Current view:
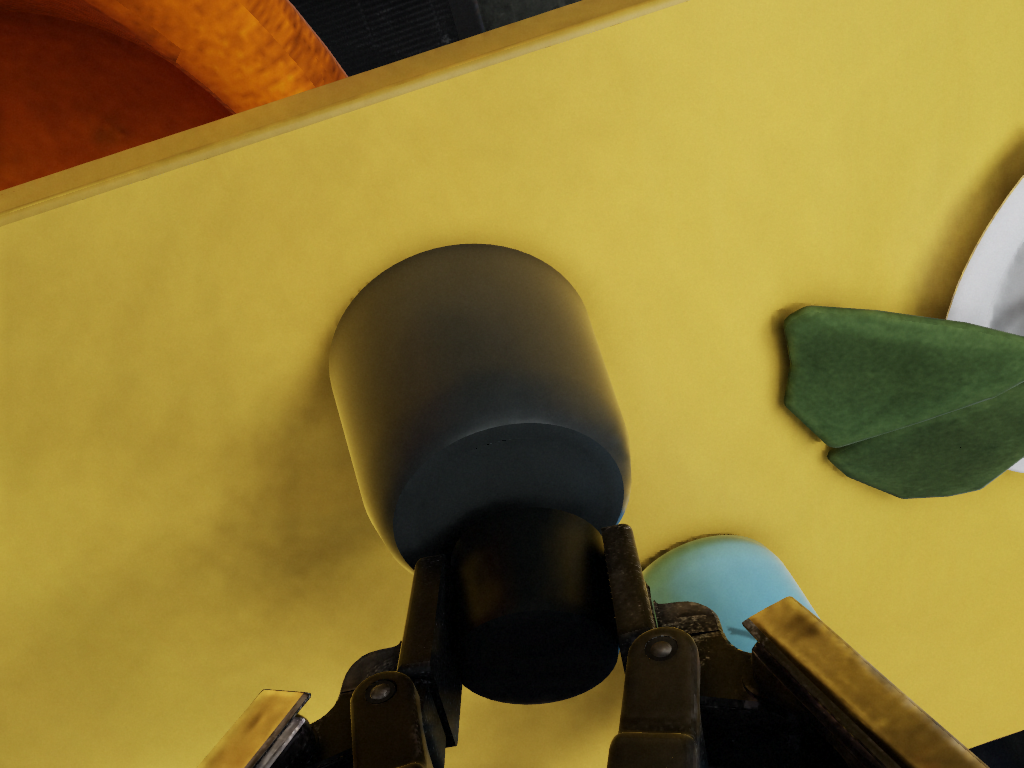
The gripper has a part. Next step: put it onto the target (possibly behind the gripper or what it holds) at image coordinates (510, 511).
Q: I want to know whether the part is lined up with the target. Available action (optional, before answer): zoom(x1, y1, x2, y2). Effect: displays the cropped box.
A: zoom(270, 280, 690, 700)
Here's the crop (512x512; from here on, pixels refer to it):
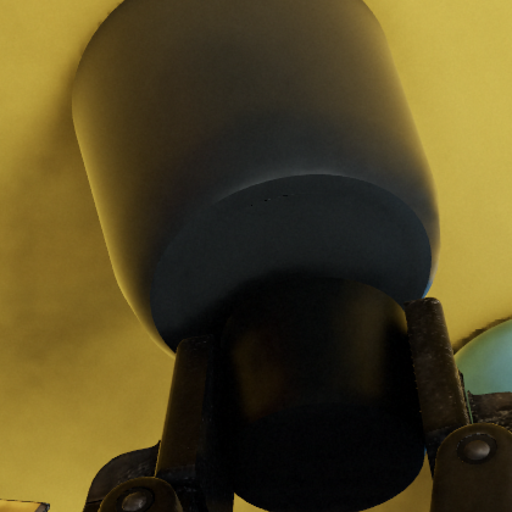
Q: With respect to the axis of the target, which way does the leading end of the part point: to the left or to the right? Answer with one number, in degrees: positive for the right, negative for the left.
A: 9
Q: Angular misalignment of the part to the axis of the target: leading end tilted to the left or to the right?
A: Right
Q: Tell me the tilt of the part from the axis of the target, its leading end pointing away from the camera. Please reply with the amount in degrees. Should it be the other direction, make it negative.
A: -3
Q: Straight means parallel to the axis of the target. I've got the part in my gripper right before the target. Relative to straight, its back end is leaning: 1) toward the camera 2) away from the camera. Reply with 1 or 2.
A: 2
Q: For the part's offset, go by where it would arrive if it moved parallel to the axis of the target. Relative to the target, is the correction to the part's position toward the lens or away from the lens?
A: Toward the lens
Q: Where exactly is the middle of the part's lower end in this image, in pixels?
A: [315, 341]
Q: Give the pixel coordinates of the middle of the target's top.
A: [292, 282]
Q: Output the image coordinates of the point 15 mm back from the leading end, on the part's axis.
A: [321, 406]
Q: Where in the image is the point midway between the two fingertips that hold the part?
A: [313, 354]
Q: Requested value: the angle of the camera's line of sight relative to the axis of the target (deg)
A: 45°
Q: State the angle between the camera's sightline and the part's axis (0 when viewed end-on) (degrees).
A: 52°
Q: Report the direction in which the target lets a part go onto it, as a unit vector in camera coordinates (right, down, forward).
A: [-0.20, -0.55, 0.81]
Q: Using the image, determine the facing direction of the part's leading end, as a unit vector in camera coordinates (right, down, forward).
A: [-0.05, -0.62, 0.78]
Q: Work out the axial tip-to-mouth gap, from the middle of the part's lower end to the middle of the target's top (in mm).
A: 6 mm
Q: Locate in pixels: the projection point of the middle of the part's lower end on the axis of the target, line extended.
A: [299, 304]
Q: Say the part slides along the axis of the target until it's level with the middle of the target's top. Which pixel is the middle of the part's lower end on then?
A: [309, 318]
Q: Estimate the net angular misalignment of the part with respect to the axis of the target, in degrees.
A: 9°
